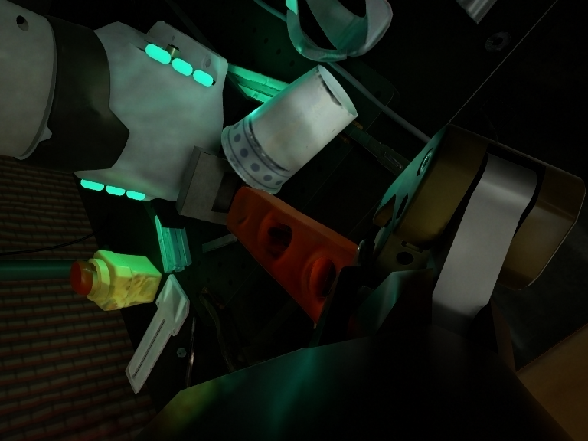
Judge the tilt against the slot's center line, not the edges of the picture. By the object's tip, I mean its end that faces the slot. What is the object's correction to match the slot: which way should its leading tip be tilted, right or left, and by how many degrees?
Right, 4 degrees
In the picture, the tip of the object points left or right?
left
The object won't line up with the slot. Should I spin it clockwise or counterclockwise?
Spin it 2° counterclockwise.
